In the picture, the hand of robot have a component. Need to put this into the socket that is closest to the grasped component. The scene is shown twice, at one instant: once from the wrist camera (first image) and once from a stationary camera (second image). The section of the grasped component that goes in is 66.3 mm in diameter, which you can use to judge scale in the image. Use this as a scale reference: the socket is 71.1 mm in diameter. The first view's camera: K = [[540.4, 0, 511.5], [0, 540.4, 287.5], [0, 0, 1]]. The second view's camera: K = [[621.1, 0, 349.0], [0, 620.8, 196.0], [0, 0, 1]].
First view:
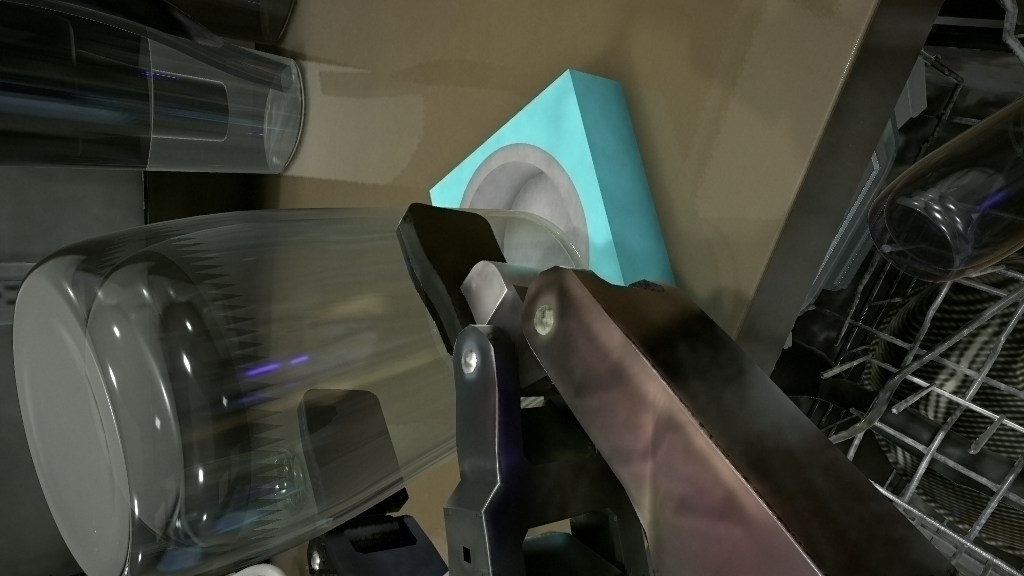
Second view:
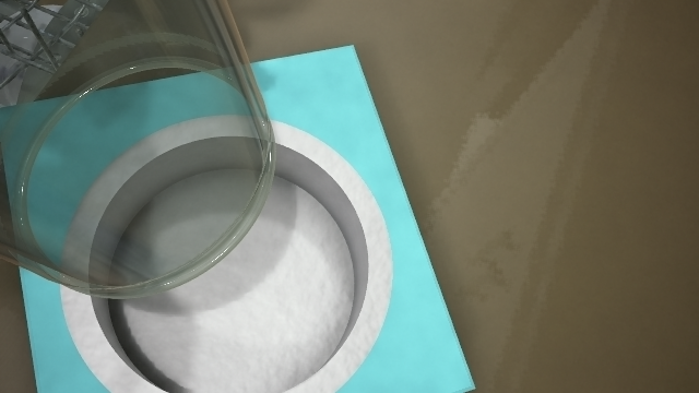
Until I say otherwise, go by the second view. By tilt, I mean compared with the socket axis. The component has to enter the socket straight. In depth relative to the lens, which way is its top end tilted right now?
Away from the lens
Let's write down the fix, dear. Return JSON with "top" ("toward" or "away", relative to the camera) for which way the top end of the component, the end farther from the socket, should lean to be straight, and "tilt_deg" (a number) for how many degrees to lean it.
{"top": "toward", "tilt_deg": 9}
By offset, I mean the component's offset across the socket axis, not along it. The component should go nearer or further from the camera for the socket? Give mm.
Nearer, 22.9 mm.
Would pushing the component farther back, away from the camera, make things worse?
Yes
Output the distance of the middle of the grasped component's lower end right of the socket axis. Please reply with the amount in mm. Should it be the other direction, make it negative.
-15.5
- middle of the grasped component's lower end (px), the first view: (515, 303)
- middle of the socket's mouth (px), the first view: (511, 253)
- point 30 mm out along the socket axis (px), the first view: (445, 255)
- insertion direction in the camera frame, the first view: [0.79, -0.06, 0.61]
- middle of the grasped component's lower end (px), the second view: (146, 170)
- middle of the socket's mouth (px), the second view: (233, 259)
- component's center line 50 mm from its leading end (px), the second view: (22, 35)
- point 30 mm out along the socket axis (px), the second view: (231, 224)
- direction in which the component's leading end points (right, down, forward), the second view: [0.12, 0.42, 0.90]
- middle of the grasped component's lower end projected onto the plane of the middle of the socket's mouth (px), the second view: (155, 193)
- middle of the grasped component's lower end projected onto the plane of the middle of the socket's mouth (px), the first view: (549, 300)
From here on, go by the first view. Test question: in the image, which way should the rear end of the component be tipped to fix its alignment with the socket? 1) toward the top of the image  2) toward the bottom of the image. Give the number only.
1
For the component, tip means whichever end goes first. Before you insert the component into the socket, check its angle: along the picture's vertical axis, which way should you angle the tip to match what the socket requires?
Down
